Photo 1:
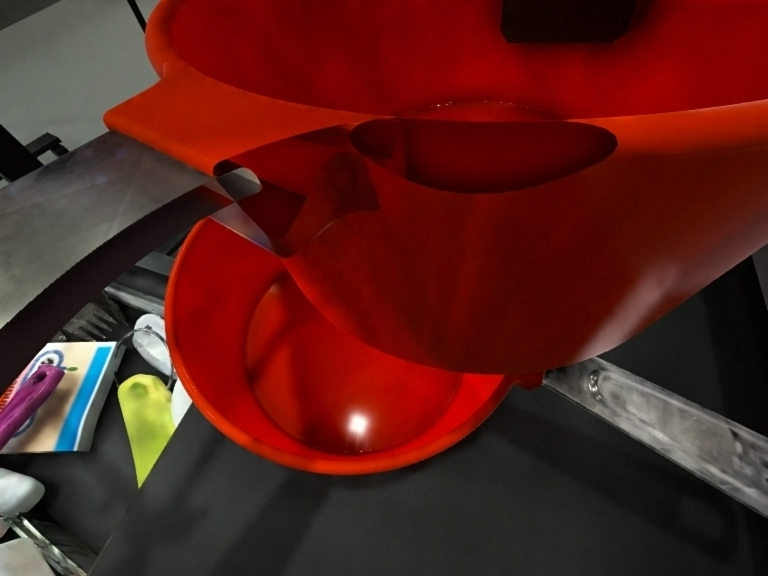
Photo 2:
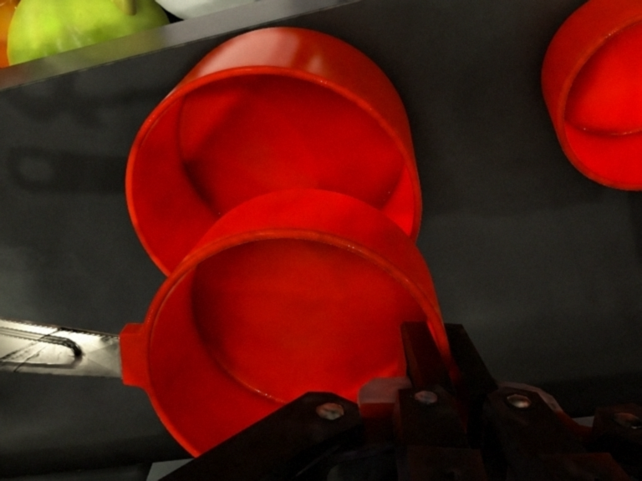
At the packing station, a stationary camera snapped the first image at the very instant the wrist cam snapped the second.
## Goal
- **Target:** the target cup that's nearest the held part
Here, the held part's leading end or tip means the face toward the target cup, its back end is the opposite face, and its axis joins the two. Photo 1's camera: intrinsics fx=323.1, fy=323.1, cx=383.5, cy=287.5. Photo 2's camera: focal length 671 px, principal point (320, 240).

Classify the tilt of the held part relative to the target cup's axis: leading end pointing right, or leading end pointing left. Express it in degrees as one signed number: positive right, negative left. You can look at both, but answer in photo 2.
3
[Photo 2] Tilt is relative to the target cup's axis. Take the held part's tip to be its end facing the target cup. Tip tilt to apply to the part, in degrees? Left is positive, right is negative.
+3°
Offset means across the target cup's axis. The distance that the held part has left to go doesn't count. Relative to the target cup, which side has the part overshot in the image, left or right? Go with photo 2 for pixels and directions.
Right
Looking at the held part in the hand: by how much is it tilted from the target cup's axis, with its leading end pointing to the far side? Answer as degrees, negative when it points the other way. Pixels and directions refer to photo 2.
10
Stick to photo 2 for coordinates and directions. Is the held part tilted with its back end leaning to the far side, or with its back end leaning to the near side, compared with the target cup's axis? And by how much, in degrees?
near side, 10°
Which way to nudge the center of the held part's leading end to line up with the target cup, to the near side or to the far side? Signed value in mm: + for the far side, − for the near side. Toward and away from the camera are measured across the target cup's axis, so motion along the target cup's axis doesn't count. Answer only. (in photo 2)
-13.4
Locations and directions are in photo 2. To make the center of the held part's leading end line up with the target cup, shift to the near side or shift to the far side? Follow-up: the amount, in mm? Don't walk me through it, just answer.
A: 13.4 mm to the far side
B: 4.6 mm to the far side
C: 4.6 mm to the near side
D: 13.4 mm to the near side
D
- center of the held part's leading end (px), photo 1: (464, 199)
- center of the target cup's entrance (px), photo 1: (356, 269)
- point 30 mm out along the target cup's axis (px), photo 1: (353, 173)
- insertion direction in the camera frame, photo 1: [-0.06, 0.49, 0.87]
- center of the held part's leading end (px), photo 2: (308, 305)
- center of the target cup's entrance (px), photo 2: (271, 211)
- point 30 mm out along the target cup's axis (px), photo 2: (254, 270)
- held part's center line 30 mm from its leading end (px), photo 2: (295, 365)
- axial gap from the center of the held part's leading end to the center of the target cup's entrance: 23.1 mm
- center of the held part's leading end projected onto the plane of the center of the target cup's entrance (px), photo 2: (316, 259)
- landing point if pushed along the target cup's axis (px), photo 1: (439, 265)
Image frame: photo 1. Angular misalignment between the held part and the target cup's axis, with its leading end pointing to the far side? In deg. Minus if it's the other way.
-4
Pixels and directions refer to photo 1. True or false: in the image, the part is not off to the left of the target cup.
True
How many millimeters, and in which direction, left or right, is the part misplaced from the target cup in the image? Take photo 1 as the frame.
20.4 mm, right
